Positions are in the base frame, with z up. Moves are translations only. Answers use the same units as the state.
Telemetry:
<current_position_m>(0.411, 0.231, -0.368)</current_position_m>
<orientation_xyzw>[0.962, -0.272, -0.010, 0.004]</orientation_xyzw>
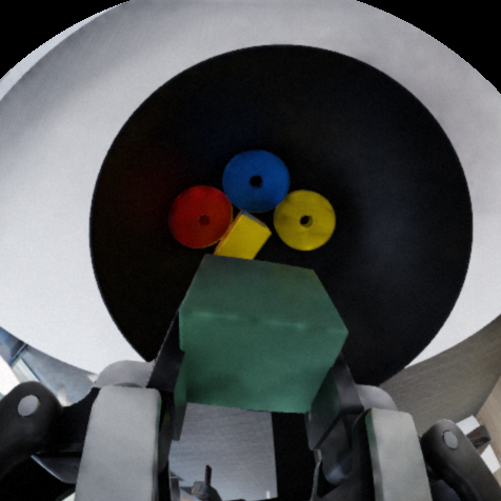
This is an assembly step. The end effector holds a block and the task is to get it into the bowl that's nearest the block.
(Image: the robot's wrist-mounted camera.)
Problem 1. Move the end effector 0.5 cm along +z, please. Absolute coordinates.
(0.411, 0.231, -0.363)

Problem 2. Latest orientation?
[0.962, -0.272, -0.010, 0.004]
